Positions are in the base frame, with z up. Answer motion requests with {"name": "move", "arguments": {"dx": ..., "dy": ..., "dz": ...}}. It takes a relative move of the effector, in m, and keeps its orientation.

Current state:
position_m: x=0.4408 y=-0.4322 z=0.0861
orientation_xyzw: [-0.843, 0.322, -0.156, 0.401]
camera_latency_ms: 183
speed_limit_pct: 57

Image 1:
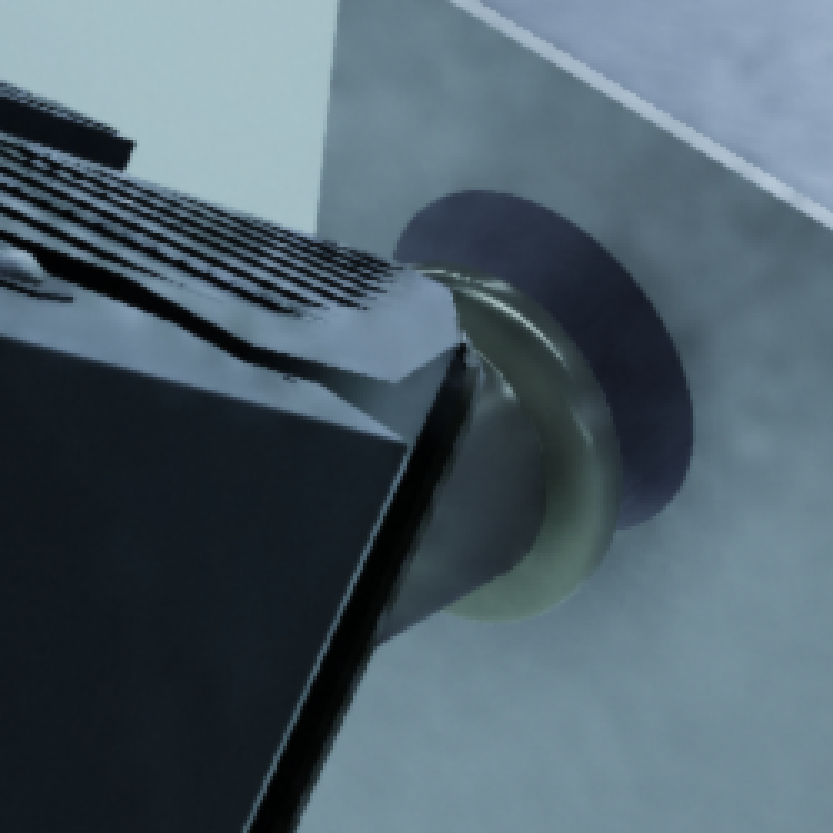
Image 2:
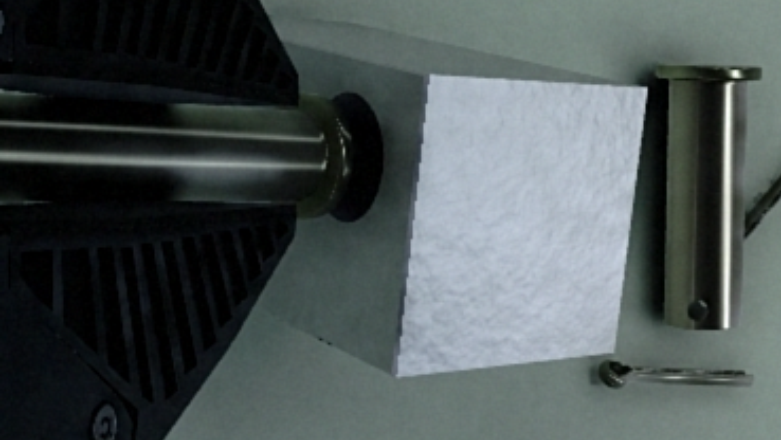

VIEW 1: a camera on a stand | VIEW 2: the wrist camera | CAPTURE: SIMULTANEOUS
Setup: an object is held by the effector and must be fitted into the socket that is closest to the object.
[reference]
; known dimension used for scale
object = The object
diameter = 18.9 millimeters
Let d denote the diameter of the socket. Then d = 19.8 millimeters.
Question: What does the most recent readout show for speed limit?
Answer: 57%
